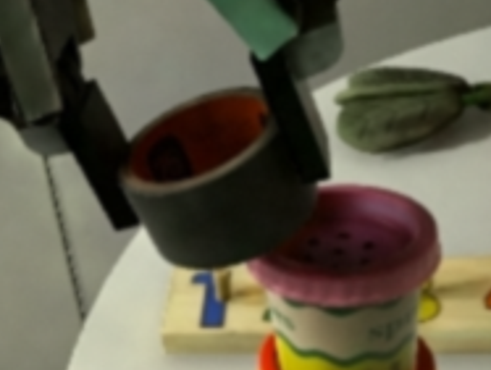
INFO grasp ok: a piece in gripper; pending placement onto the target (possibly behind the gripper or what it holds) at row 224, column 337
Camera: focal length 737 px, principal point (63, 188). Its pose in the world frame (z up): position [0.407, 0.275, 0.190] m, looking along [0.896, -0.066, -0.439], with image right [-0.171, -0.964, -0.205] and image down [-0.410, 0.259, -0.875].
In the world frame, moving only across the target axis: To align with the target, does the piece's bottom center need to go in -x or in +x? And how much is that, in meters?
0.0037 m -x

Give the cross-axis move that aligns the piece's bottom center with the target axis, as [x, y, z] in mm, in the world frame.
[-3.7, -27.9, 0.0]

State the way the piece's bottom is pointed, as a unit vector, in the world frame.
[-0.01, -0.28, -0.96]

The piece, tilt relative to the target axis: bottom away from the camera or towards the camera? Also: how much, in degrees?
6° away

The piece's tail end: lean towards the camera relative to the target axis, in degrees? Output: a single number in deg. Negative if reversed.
+6

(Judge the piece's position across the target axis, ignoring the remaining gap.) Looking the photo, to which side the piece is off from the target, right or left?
Left

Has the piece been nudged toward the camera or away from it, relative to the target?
Toward it

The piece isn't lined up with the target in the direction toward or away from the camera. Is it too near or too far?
Too near

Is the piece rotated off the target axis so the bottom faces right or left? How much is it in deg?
15° right

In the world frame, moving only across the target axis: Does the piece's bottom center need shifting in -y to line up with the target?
Yes
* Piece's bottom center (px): (232, 212)
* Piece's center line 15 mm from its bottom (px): (211, 169)
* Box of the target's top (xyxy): [245, 182, 437, 275]
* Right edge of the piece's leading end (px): (319, 187)
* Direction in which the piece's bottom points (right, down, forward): [0.47, 0.77, 0.44]
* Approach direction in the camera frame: [0.21, 0.87, 0.44]
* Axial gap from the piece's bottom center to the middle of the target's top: 0.0104 m
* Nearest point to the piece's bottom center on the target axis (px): (336, 191)
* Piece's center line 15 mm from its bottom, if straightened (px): (226, 163)
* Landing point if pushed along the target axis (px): (236, 244)
